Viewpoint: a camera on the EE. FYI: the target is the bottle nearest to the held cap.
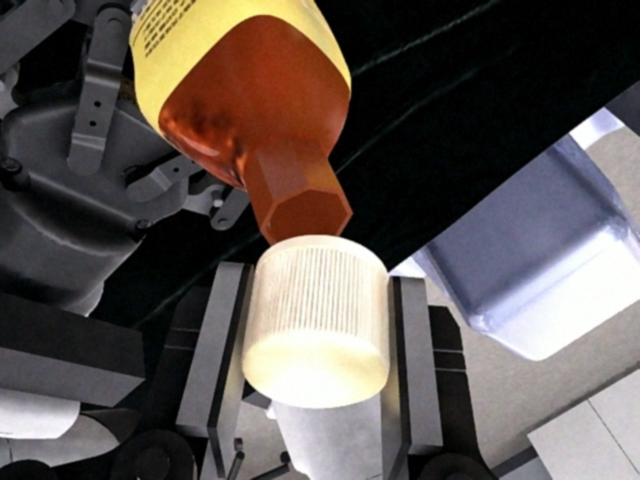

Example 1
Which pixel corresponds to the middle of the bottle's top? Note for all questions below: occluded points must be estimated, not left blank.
(307, 221)
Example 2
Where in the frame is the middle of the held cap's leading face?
(322, 278)
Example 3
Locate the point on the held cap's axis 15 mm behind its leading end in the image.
(318, 333)
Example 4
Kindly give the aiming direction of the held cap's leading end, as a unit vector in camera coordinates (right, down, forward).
[0.06, -0.72, 0.69]
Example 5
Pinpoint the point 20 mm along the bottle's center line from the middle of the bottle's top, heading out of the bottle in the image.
(332, 280)
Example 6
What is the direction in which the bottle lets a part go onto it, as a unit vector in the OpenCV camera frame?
[-0.30, -0.70, 0.65]
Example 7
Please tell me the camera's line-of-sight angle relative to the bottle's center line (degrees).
47
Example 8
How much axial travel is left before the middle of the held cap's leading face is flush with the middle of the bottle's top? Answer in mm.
18.9 mm
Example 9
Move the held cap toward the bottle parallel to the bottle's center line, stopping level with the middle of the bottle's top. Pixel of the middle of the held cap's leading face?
(300, 222)
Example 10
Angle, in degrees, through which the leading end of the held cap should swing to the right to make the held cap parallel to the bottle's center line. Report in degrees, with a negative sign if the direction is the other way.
-20
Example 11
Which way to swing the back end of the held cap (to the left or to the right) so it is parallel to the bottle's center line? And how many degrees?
20 degrees right
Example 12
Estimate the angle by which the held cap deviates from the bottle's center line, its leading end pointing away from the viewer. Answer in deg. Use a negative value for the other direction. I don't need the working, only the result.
7
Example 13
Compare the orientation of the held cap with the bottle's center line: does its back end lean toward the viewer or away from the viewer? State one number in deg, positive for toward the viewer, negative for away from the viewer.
7
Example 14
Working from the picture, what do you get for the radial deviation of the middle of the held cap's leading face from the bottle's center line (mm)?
2.0
